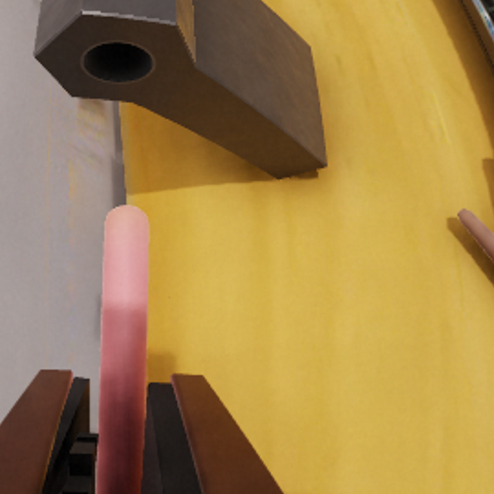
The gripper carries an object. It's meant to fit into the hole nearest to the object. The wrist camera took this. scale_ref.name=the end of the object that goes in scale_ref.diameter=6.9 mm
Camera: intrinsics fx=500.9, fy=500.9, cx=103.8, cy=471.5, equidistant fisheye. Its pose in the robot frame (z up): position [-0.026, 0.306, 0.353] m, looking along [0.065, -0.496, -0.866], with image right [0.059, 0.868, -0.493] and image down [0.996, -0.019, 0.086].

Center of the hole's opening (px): (117, 63)
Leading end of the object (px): (127, 208)
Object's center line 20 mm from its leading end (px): (124, 331)
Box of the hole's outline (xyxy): [83, 42, 152, 82]
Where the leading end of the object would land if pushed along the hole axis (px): (131, 75)
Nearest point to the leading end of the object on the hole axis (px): (112, 199)

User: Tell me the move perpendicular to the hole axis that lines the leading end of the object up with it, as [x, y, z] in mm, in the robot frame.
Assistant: [0.0, -0.4, 4.1]

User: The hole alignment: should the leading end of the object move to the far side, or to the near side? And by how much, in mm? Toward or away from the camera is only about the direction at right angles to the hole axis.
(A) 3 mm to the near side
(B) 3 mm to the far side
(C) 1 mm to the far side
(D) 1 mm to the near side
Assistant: A

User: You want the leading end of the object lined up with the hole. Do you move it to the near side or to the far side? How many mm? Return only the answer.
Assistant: 3 mm to the near side

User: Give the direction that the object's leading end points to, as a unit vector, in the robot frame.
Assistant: [-1.00, 0.10, -0.01]

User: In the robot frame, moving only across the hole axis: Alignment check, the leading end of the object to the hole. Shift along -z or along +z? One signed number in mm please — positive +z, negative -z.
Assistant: 4

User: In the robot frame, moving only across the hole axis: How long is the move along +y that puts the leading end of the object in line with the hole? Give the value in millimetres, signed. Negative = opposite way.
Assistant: 0

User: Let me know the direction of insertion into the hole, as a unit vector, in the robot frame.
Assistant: [-0.99, 0.11, 0.00]

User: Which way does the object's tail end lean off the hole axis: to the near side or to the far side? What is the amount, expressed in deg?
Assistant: 1° to the near side

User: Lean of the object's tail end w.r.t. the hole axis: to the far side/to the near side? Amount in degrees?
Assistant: 1° to the near side

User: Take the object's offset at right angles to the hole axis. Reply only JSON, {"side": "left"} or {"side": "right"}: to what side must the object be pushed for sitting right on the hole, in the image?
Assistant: {"side": "left"}

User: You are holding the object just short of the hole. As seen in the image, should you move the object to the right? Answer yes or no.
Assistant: No
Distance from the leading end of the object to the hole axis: 4 mm
